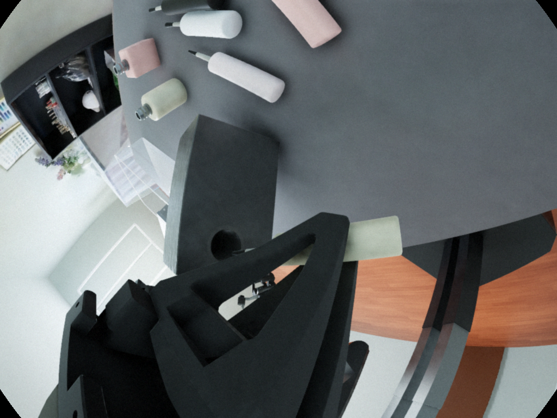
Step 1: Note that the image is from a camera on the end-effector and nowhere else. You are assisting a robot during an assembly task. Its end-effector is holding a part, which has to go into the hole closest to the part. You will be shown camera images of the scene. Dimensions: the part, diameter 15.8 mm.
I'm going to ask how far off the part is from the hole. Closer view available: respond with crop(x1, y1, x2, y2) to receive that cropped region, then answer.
crop(130, 140, 330, 340)
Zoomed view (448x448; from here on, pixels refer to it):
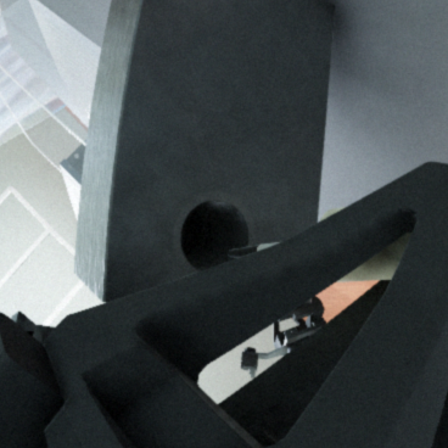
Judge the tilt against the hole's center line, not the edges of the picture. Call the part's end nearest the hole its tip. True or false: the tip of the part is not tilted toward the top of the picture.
True
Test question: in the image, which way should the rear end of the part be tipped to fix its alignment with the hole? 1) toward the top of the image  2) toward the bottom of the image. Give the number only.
2
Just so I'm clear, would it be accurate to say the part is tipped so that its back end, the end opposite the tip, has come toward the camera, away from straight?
No
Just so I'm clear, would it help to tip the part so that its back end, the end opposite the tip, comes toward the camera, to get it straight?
Yes
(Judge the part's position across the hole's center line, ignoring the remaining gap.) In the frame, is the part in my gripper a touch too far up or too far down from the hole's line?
down
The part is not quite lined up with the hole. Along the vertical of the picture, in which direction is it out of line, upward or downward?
Downward
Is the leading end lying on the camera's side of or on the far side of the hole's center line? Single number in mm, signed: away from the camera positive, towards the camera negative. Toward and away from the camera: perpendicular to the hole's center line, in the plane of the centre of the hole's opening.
-3
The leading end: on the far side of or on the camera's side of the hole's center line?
Camera's side
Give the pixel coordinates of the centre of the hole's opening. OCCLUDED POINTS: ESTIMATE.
(215, 237)
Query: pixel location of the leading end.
(229, 253)
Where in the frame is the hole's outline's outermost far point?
(248, 245)
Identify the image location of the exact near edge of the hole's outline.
(181, 229)
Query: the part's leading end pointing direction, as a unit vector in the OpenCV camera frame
[-0.85, 0.17, 0.50]
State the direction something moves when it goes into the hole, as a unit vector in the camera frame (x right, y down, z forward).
[-0.61, 0.05, 0.79]
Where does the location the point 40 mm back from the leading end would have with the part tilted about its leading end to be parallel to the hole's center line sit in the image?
(327, 276)
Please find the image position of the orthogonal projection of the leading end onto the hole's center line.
(244, 243)
